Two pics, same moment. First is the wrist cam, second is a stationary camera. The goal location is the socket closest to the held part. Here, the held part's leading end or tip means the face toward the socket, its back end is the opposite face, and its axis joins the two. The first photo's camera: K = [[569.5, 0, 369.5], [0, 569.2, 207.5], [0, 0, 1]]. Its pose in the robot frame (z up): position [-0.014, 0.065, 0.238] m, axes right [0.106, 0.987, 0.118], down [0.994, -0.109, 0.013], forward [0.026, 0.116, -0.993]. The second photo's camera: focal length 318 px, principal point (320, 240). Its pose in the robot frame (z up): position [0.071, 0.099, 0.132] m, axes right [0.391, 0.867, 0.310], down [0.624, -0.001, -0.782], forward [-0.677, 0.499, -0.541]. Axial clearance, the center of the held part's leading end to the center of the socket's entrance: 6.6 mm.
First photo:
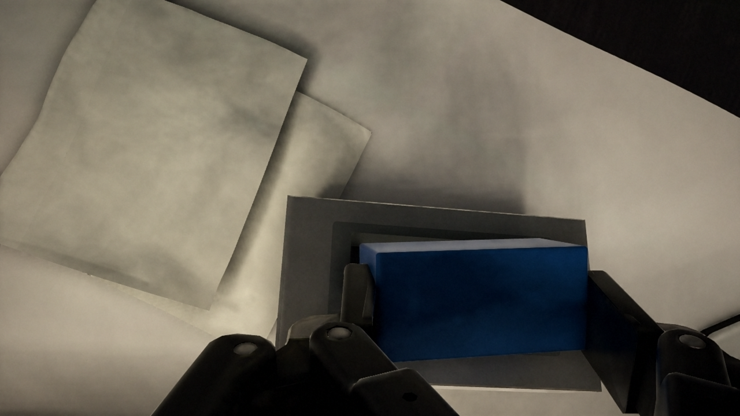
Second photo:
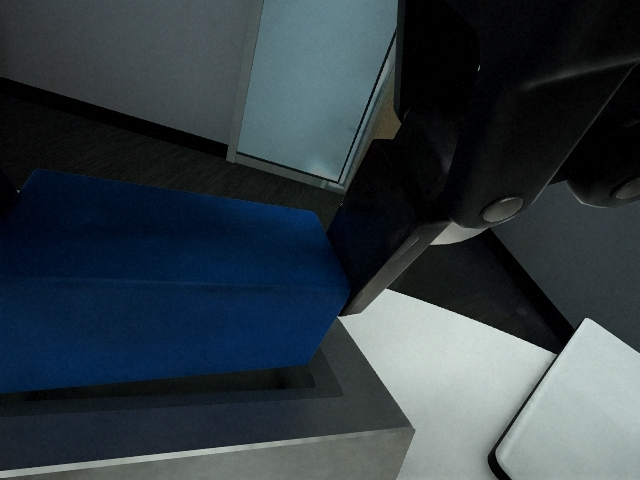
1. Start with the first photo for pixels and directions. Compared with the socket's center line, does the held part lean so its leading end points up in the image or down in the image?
Up

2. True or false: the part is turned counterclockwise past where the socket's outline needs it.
True

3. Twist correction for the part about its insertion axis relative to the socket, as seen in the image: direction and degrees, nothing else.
clockwise 6°

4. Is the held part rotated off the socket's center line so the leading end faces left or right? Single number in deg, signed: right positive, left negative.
-2

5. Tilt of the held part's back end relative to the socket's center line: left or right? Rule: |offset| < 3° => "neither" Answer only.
neither

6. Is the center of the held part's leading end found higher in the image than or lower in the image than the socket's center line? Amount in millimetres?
1 mm lower

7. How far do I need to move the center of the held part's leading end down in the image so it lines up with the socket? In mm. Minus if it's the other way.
-1
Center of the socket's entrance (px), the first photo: (445, 288)
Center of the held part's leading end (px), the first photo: (452, 286)
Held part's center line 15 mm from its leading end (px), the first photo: (468, 294)
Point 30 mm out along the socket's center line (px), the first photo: (476, 268)
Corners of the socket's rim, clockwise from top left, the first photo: (351, 232), (535, 245), (541, 345), (346, 335)
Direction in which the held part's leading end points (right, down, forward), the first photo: [-0.17, -0.04, 0.98]
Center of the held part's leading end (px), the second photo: (183, 322)
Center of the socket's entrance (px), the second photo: (180, 344)
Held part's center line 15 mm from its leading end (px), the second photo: (193, 279)
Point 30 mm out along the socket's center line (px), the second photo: (196, 231)
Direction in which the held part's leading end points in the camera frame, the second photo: [-0.37, 0.76, 0.54]
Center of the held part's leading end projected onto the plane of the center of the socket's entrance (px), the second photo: (180, 345)
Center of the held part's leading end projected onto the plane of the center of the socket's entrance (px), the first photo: (446, 289)

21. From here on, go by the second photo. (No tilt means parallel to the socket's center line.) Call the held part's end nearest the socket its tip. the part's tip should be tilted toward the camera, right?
yes

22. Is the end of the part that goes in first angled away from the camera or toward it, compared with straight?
away
